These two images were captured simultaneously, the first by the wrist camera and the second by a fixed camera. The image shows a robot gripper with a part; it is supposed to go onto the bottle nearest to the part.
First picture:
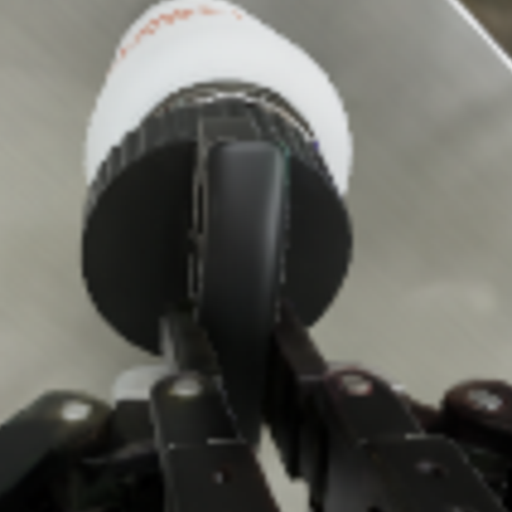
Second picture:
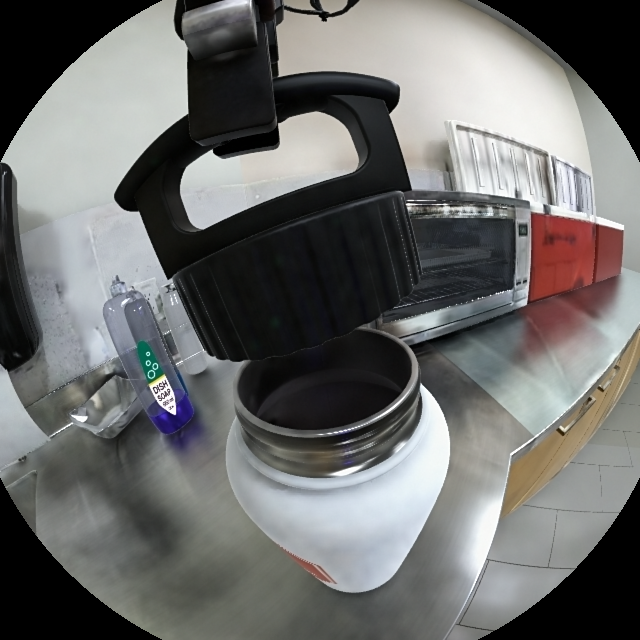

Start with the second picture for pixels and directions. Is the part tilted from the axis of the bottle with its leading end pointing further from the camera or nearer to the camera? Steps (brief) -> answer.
If it were straight, the part would be seen about 75° from end-on
It's seen about 74° from end-on
Its rear end leans 75 - 74 = 1° nearer to the camera, so its leading end points further from the camera
Final answer: further
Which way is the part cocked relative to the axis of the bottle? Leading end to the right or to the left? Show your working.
Leading end at (307, 293)
30 mm back along its center line: (272, 199)
If it were straight, that would be at (290, 194)
The difference has a component of 18.5 px to the left
At about 3.54 px/mm, that's 18.5 / 3.54 = 5.2 mm
Its rear end leans asin(5.2 / 30) = 10° that way, so its leading end points to the right
Final answer: right
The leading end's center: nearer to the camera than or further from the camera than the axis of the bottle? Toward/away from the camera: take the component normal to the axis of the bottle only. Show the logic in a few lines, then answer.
The second picture: leading end at (307, 293), bottle at (322, 363)
The first picture: leading end at (207, 221), bottle at (223, 195)
Let g be the gap along the axis, d the offset away from the second picture's camera, and s the offset to the right in the second picture
s ≈ -0.9 mm
In the second picture it looks 21.5 mm out along the axis: 0.85 g + 0.52 d = 21.5
In the first picture it looks -6.0 mm across the axis (right is positive): -0.96 d + 0.29 s = -6.0
Solving: g = 21.6 mm, d = 6.0 mm
Final answer: further
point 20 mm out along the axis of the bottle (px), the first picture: (229, 216)
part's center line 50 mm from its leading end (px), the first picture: (227, 331)
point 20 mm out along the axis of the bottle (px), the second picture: (312, 303)
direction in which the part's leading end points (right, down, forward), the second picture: [0.32, 0.86, 0.39]
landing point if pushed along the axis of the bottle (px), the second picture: (317, 355)
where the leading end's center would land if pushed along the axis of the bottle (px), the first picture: (203, 198)
